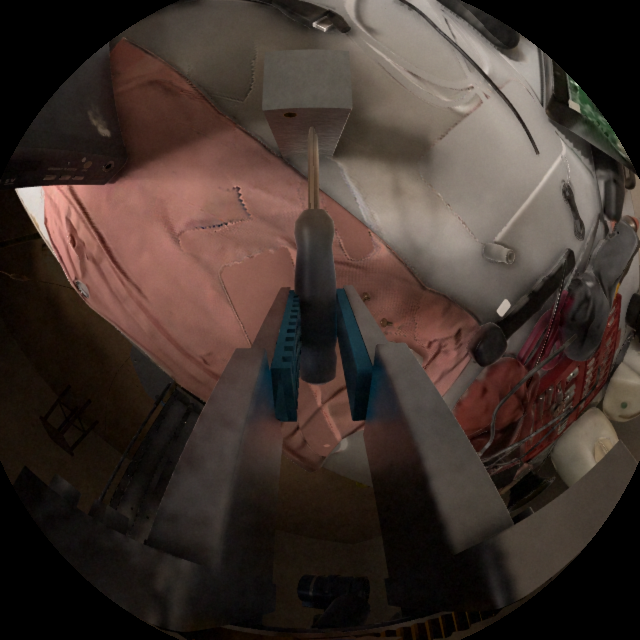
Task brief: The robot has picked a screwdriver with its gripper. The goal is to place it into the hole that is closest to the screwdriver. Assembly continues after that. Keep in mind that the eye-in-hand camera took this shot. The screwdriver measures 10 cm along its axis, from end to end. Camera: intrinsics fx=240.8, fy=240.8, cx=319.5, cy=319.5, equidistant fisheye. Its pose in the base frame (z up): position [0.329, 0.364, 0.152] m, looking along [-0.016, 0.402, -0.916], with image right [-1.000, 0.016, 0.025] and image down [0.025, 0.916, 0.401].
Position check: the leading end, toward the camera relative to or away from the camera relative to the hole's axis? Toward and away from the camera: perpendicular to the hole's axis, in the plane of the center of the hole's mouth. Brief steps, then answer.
Leading end at [312, 126], hole at [290, 115]
Gap along the axis ≈ 2.2 mm
Pushed straight in, it lands at [312, 122]
Its miss has a component of 7.6 px away from the camera
Scale that way ≈ 0.99 px/mm
Offset = 7.6 / 0.99 = 7.7 mm
Answer: Away
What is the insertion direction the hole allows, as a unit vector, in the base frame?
[0.00, -1.00, 0.00]
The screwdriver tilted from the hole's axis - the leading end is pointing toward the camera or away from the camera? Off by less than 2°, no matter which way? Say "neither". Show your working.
If it were straight, the screwdriver would be seen about 68° from end-on
It's seen about 57° from end-on
Its rear end leans 68 - 57 = 11° toward the camera, so its leading end points away from the camera
Answer: Away
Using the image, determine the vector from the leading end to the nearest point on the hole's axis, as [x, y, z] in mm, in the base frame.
[7.8, 0.0, 8.0]
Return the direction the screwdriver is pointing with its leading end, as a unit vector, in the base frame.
[0.01, -0.98, -0.19]
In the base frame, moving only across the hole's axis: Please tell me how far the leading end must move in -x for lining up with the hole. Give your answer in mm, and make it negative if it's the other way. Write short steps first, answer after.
Move right ≈ -8.1 mm, along [-1.00, 0.00, -0.04]
Move away from the camera ≈ -7.6 mm, along [0.04, 0.00, -1.00]
x: -8.1 × -1.0 + -7.6 × 0.04 = 7.8 mm
Answer: -7.8
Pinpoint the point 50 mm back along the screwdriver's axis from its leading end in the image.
[315, 249]
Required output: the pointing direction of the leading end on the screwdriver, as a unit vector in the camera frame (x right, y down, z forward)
[-0.03, -0.97, -0.22]
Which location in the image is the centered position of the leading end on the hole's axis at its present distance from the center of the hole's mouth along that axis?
[290, 120]
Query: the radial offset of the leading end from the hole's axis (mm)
11.2 mm
